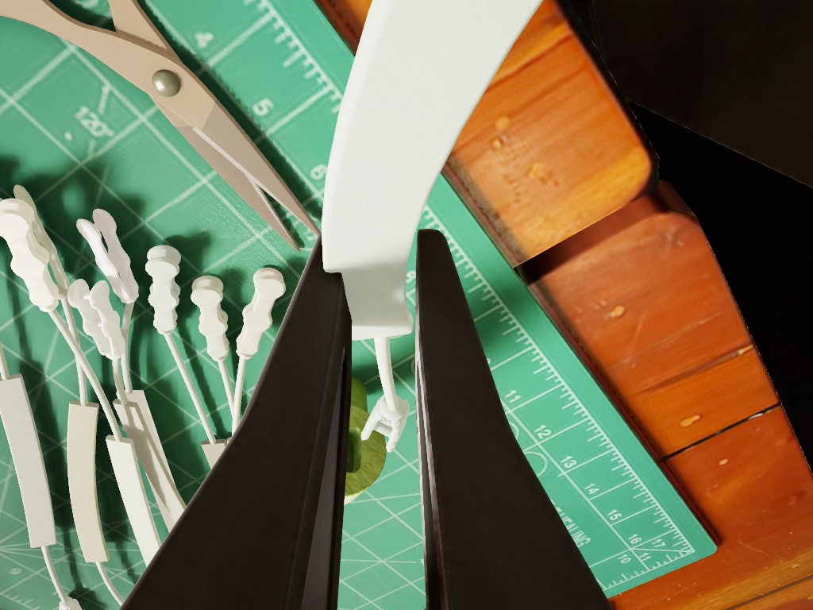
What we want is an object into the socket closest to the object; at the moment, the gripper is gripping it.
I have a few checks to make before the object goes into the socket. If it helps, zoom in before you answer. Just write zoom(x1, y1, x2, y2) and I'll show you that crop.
zoom(300, 380, 450, 530)
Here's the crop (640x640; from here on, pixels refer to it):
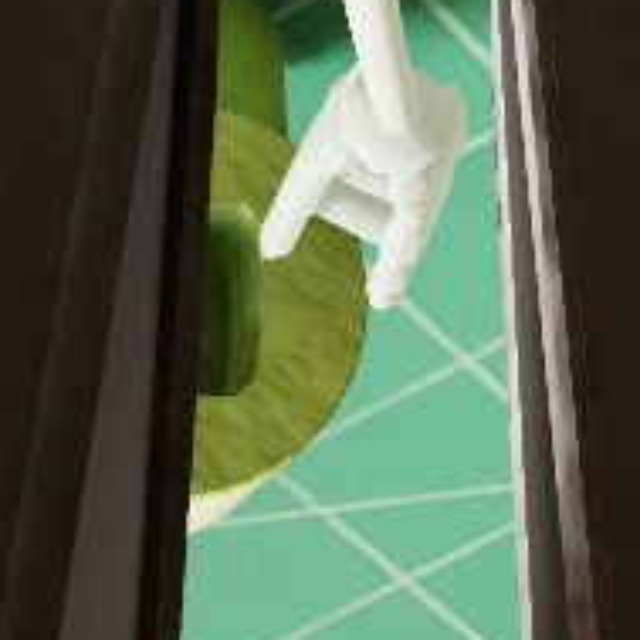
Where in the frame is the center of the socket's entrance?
[171, 295]
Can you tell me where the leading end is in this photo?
[351, 218]
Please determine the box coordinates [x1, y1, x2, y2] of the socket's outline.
[70, 193, 268, 398]
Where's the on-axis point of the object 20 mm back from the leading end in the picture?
[392, 165]
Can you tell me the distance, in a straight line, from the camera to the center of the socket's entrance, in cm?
22.8 cm
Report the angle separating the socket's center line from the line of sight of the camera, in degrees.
10
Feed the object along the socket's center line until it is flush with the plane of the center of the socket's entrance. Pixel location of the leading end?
[301, 281]
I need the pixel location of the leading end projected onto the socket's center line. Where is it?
[206, 234]
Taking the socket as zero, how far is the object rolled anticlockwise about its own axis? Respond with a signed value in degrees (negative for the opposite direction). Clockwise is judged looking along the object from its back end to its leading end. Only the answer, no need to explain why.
-22
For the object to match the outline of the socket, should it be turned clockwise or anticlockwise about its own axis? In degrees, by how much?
22 degrees anticlockwise
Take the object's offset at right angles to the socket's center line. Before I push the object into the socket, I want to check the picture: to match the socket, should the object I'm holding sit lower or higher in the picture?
lower
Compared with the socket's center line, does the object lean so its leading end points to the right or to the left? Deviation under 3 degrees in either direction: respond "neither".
neither
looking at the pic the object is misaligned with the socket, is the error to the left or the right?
to the right
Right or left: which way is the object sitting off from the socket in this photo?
right
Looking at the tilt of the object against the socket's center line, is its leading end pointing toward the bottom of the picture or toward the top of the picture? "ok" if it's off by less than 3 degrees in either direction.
ok
